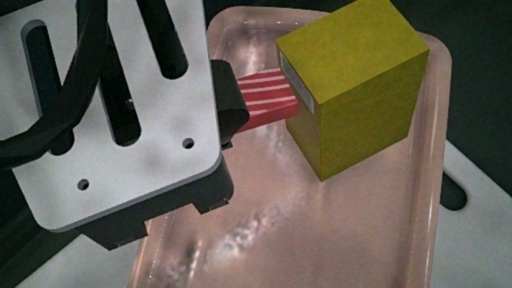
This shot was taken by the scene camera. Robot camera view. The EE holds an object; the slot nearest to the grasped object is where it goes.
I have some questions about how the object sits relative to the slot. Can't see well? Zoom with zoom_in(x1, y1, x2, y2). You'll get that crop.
zoom_in(210, 30, 330, 150)
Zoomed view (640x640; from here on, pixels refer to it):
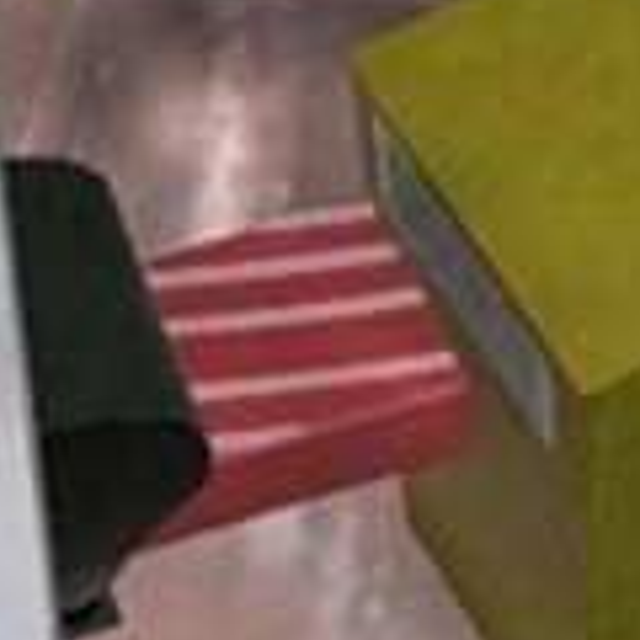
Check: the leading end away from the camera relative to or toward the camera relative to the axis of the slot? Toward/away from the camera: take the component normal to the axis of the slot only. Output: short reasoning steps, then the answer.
Leading end at [423, 320], slot at [462, 280]
Gap along the axis ≈ 5.6 mm
Pushed straight in, it lands at [481, 290]
Its miss has a component of 12.6 px toward the camera
Scale that way ≈ 2.87 px/mm
Offset = 12.6 / 2.87 = 4.4 mm
So: Toward
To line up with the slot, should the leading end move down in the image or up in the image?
Up
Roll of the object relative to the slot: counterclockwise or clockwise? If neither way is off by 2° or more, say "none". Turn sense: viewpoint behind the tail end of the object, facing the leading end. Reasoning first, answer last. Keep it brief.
Across its leading end, its midline runs from [371, 226] to [477, 418]
Matched to the slot, that would run from [370, 211] to [477, 433]
So it's rolled about 9° counterclockwise
So: Counterclockwise
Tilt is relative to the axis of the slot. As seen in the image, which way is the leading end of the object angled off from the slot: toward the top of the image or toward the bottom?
bottom
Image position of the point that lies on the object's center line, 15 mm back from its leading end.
[255, 374]
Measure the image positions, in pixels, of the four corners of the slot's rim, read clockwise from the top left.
[383, 131], [538, 356], [541, 429], [392, 210]
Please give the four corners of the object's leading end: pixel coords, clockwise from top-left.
[368, 190], [475, 383], [479, 453], [374, 262]
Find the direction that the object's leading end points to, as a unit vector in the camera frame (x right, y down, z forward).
[0.94, -0.32, 0.13]
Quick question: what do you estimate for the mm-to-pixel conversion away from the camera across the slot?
2.8
